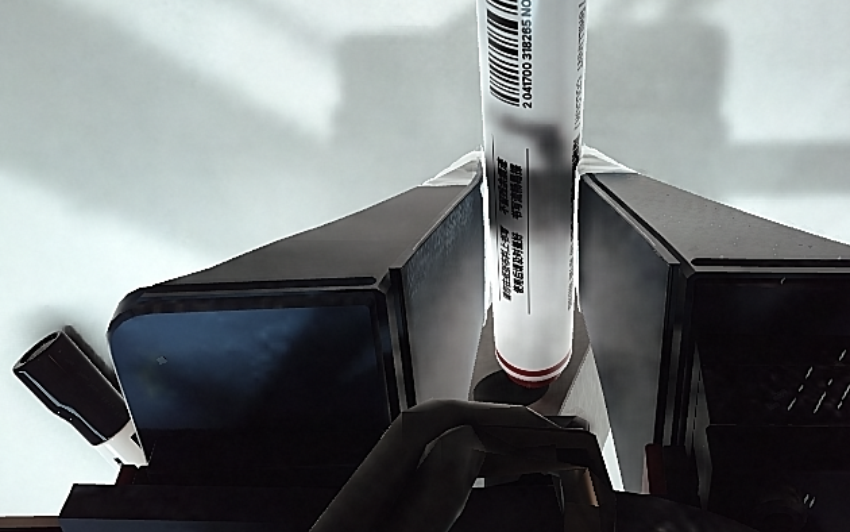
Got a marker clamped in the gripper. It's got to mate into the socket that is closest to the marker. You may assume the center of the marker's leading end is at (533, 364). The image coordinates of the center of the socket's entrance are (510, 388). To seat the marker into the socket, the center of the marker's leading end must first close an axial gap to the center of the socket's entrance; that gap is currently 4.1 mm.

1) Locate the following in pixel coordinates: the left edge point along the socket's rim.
(472, 395)

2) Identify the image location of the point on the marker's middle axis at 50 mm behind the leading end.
(532, 212)

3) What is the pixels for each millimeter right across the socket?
4.8

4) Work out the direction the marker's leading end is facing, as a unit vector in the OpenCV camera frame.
[0.03, 0.54, 0.84]

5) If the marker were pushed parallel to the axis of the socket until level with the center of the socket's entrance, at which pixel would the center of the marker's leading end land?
(536, 380)

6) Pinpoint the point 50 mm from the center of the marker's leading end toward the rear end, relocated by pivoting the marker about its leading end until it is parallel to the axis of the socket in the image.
(489, 136)

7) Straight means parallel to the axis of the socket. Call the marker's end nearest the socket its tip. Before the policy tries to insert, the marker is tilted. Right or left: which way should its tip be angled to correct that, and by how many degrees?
Right, 5 degrees

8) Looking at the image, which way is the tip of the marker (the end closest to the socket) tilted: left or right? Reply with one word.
left

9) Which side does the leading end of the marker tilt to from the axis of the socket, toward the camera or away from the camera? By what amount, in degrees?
away, 29°

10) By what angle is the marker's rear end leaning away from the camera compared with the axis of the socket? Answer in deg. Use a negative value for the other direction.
-29

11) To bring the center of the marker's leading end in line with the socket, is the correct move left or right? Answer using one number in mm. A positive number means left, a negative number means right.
5.5
